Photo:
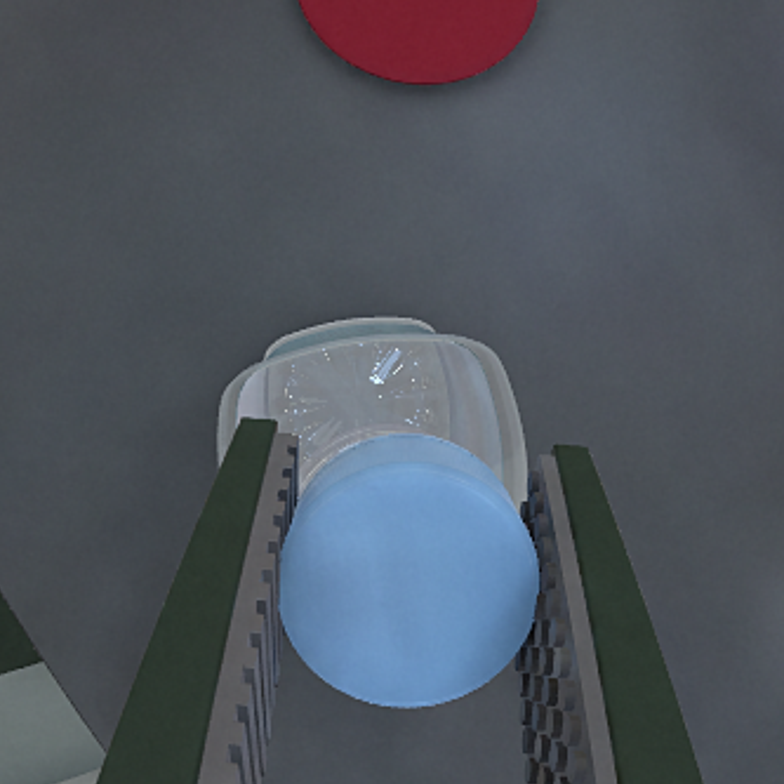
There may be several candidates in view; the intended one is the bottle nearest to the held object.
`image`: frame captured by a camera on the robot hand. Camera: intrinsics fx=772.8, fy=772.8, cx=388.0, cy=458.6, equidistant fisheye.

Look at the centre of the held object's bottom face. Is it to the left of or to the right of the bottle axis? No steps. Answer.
Right
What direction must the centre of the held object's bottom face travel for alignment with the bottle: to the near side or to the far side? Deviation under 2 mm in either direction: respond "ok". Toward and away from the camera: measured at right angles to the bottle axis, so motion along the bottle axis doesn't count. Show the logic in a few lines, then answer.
Leading end at [404, 545], bottle at [385, 526]
Gap along the axis ≈ 19.5 mm
Pushed straight on, it lands at [393, 506]
Its miss has a component of 17.7 px to the near side
Scale that way ≈ 5.89 px/mm
Offset = 17.7 / 5.89 = 3.0 mm
=> Far side
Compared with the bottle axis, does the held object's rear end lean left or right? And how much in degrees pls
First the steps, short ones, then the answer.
Leading end at [404, 545]
10 mm back along its center line: [406, 569]
If it were straight, that would be at [411, 570]
The difference has a component of 4.5 px left
At about 8.0 px/mm, that's 4.5 / 8.0 = 0.6 mm
Its rear end leans asin(0.6 / 10) = 3° that way, so its leading end points right
=> Left, 3°
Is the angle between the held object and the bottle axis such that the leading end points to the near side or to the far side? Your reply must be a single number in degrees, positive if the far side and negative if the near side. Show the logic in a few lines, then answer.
If it were straight, the held object would be seen about 20° from end-on
It's seen about 18° from end-on
Its rear end leans 20 - 18 = 2° to the near side, so its leading end points to the far side
=> +2
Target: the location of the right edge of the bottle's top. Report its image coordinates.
[485, 501]
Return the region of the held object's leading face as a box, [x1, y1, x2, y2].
[290, 432, 517, 648]
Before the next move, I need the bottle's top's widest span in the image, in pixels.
206 px
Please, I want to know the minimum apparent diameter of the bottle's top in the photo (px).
192 px
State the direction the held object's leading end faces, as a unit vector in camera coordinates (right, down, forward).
[-0.01, -0.20, 0.98]
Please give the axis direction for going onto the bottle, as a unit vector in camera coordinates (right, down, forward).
[-0.07, -0.22, 0.97]
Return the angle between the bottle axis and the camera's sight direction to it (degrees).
18°
